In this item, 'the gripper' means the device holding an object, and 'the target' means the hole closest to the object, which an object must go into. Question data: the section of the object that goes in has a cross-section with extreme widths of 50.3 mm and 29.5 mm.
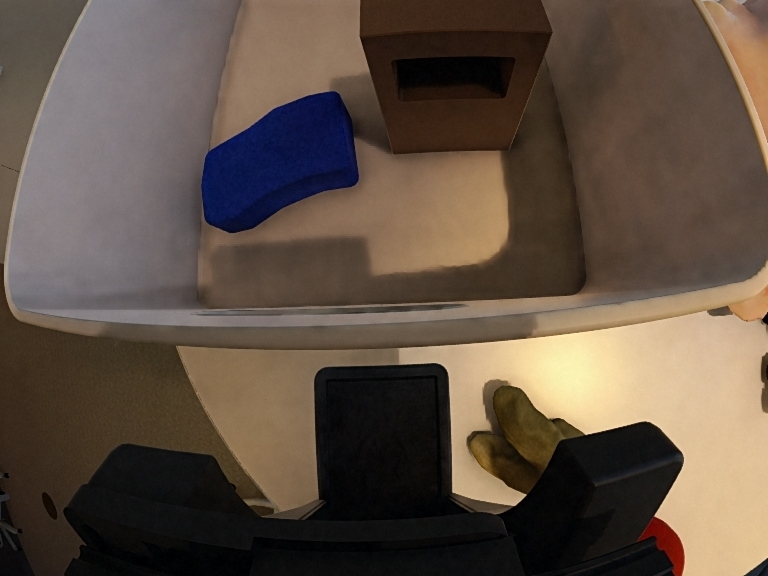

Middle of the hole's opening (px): (453, 79)
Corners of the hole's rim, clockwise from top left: (390, 60), (516, 56), (505, 98), (398, 102)
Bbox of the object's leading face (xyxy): [318, 361, 444, 369]
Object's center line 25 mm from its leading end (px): (383, 427)
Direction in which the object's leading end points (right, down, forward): [-0.04, -0.97, 0.26]
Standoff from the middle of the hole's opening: 129 mm
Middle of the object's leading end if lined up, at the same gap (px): (473, 364)
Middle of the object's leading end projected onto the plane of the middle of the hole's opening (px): (376, 87)

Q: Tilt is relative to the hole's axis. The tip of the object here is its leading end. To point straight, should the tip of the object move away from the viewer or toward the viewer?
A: toward

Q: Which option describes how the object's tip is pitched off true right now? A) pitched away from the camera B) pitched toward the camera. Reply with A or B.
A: A

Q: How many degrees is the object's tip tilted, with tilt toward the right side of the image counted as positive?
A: -2.1°

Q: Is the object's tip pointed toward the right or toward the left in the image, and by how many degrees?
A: Toward the left, 2.1°

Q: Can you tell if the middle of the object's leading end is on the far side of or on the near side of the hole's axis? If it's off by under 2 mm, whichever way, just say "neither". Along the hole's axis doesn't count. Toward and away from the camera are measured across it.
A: Far side

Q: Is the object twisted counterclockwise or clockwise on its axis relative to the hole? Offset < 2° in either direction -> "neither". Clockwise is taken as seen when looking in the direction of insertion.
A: Clockwise
